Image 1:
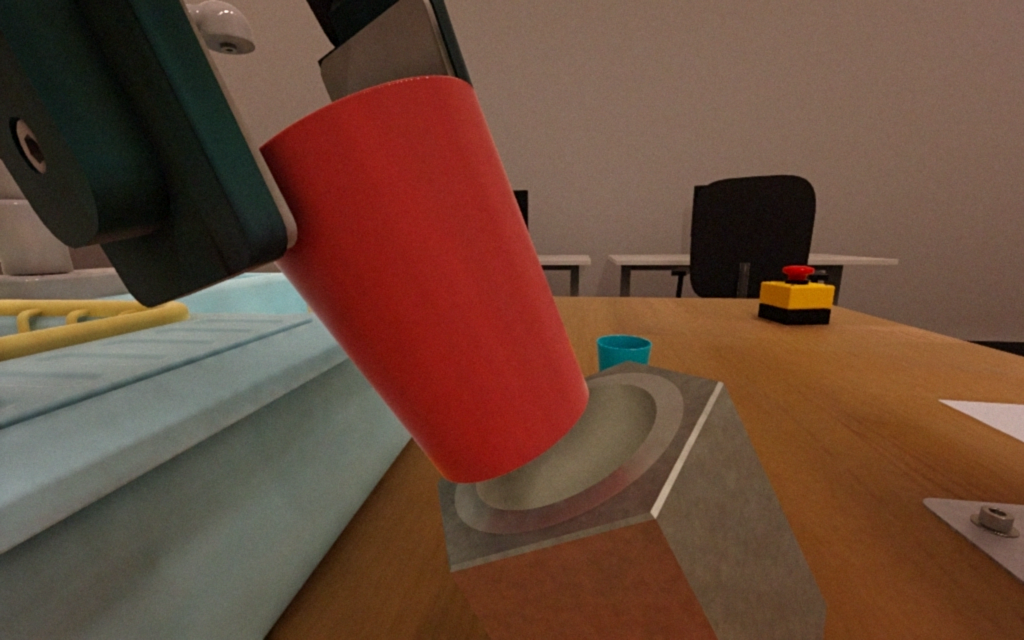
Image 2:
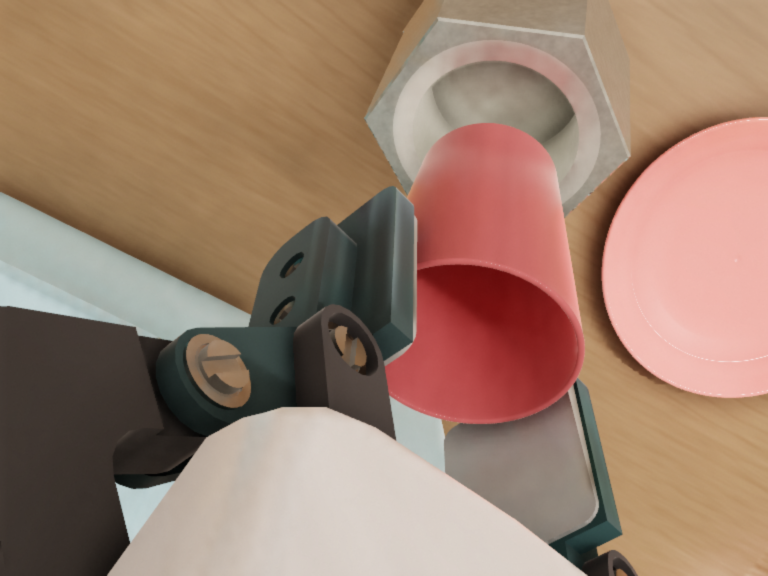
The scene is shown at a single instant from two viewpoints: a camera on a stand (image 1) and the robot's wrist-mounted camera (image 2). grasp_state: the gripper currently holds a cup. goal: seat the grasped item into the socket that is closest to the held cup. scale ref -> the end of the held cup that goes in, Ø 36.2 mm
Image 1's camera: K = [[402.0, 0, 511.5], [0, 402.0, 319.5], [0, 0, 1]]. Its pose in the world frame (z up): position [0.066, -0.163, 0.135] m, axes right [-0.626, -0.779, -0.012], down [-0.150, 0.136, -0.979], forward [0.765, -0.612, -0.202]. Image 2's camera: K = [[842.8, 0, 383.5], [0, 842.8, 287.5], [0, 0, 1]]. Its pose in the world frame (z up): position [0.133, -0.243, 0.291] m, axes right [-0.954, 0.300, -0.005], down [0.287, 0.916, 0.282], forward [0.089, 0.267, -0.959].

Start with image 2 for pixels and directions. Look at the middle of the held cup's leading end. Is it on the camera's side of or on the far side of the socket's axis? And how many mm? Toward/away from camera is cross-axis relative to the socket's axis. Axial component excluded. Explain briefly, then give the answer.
Image 2: leading end at (487, 182), socket at (494, 138)
Image 1: leading end at (513, 423), socket at (561, 437)
Let g be the gap along the axis, d the offset away from image 2's camera, and s the offset to the right in image 2
s ≈ 0.8 mm
In image 2 it looks 9.9 mm out along the axis: 0.51 g + 0.86 d = 9.9
In image 1 it looks 6.3 mm out along the axis: 0.9 g - 0.05 d - 0.42 s = 6.3
Solving: g = 7.8 mm, d = 6.9 mm
So: Far side, 6.9 mm
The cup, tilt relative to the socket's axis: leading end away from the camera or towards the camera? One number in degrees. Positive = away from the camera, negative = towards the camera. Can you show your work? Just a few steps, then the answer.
Leading end at (487, 182)
50 mm back along its center line: (467, 336)
If it were straight, that would be at (455, 332)
The difference has a component of 1.1 px away from the camera
At about 3.92 px/mm, that's 1.1 / 3.92 = 0.3 mm
Its rear end leans asin(0.3 / 50) = 0° that way
So: 0
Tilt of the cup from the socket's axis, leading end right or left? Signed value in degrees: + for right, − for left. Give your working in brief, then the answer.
Leading end at (487, 182)
50 mm back along its center line: (467, 336)
If it were straight, that would be at (455, 332)
The difference has a component of 13.2 px right
At about 5.5 px/mm, that's 13.2 / 5.5 = 2.4 mm
Its rear end leans asin(2.4 / 50) = 3° that way, so its leading end points left
So: -3
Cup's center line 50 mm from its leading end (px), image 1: (373, 175)
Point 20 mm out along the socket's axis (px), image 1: (513, 348)
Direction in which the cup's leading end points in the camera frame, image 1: [0.46, 0.87, 0.18]
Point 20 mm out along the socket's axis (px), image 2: (483, 186)
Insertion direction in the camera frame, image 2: [0.21, -0.64, 0.74]
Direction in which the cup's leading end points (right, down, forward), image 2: [0.16, -0.66, 0.74]
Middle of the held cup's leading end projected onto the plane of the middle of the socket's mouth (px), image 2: (491, 164)
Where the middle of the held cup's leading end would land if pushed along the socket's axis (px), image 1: (531, 457)
